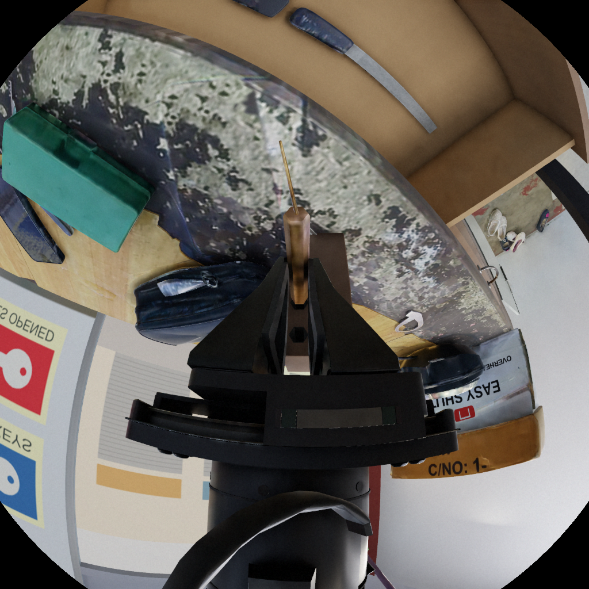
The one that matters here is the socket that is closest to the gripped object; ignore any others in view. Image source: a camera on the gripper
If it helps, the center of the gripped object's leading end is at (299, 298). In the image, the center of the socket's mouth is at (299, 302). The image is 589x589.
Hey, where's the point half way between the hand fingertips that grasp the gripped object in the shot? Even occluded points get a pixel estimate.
(298, 264)
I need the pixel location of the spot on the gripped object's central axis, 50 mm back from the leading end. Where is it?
(297, 254)
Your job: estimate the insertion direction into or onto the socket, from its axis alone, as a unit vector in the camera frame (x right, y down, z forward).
[0.06, 0.52, 0.85]
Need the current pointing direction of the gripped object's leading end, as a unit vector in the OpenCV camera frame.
[0.04, 0.45, 0.89]
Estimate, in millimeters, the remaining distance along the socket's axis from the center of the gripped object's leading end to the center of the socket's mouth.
10 mm
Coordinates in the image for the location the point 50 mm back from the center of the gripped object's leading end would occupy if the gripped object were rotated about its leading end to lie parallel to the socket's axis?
(295, 248)
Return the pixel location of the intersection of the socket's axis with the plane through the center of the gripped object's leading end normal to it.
(298, 295)
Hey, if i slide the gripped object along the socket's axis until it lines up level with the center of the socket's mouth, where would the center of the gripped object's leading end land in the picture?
(300, 305)
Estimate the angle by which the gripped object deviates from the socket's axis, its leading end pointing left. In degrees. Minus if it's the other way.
1
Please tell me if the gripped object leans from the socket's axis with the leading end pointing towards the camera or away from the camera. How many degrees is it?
Away, 5 degrees
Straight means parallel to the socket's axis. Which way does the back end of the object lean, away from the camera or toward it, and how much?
Toward the camera, 5 degrees.
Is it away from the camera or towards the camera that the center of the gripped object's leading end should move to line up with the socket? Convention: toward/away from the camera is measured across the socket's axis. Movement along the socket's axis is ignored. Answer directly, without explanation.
Away
